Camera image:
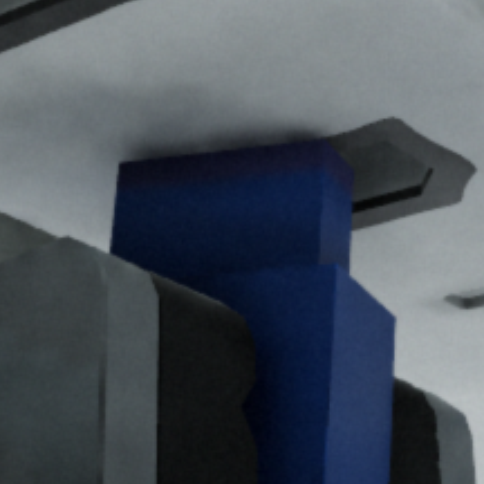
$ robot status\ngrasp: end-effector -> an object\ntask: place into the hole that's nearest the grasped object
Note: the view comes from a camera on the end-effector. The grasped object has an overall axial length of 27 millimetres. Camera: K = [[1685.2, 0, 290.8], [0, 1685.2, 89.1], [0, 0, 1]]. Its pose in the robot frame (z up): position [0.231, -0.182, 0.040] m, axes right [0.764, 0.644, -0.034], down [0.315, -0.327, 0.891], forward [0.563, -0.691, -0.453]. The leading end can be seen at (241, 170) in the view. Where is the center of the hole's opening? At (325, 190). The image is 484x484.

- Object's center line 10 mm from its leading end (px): (231, 296)
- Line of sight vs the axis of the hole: 66°

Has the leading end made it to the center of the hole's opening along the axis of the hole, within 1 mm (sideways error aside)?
Yes
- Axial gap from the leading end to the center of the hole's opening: 0.6 mm
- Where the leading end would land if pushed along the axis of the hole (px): (241, 163)

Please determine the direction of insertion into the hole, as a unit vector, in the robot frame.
[0.00, 0.00, -1.00]

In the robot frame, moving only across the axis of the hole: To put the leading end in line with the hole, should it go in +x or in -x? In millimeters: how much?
7.8 mm +x

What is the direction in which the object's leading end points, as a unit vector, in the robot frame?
[0.00, 0.04, -1.00]

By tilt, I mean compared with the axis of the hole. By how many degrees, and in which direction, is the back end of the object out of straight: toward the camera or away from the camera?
2°, away from the camera

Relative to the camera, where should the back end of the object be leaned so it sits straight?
Toward the camera

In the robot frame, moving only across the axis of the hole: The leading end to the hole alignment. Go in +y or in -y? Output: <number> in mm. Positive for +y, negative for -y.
0.8

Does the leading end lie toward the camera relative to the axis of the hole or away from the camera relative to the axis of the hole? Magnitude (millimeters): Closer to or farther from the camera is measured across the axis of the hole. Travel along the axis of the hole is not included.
4.3 mm toward

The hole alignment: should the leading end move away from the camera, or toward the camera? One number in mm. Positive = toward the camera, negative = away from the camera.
-4.3

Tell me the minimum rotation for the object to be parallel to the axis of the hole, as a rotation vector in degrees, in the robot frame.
[-2, 0, 0]

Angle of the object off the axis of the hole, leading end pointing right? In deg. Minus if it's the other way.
1
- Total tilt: 2°
